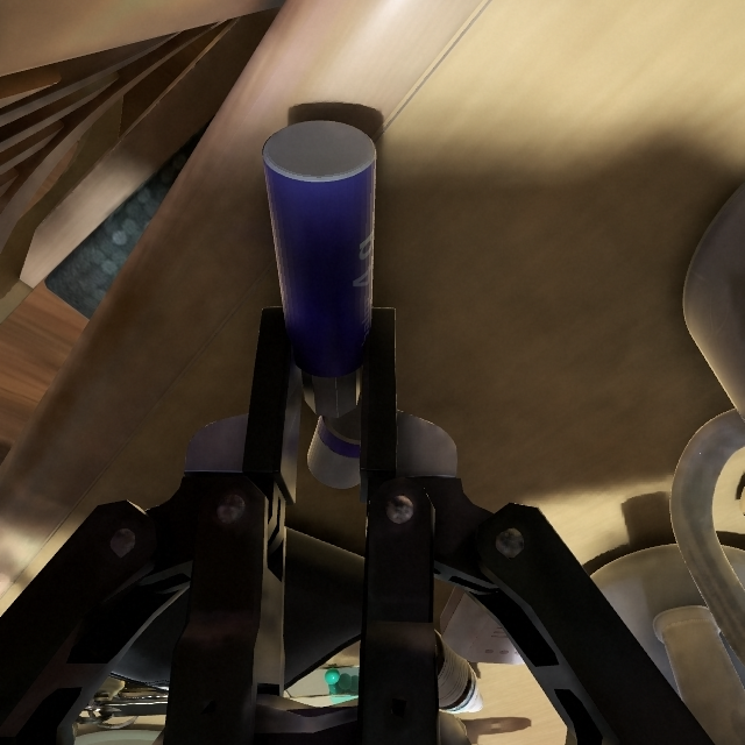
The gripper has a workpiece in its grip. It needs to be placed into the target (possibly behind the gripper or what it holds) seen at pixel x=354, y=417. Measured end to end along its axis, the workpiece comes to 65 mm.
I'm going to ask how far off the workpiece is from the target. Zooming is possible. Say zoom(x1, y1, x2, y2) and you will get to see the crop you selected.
zoom(210, 210, 480, 480)
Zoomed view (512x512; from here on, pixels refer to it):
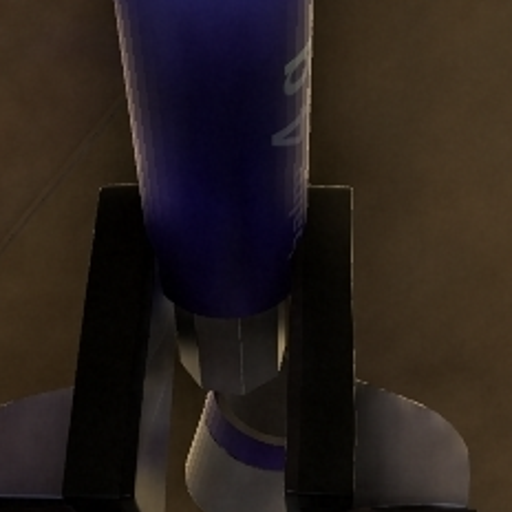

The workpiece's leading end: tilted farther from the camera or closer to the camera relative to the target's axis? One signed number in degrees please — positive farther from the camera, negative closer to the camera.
11

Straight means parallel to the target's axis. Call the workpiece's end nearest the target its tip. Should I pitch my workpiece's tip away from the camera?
No.

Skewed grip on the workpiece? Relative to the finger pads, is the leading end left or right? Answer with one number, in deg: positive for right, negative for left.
-2

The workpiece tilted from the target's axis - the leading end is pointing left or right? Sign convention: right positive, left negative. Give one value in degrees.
12

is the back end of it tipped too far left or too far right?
left

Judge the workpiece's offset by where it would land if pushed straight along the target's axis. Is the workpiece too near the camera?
Yes

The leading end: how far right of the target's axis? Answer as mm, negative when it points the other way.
-7.3

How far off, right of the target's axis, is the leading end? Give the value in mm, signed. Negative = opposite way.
-7.3

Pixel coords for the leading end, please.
(233, 352)

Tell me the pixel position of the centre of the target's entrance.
(275, 395)

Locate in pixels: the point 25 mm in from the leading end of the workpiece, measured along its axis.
(226, 216)

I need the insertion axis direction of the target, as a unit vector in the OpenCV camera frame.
[-0.28, 0.70, 0.66]

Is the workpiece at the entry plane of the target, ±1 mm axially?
no

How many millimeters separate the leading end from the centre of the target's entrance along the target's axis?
10.1 mm

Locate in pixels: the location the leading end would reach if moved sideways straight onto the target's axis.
(295, 345)

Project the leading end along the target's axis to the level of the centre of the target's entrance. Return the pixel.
(215, 403)
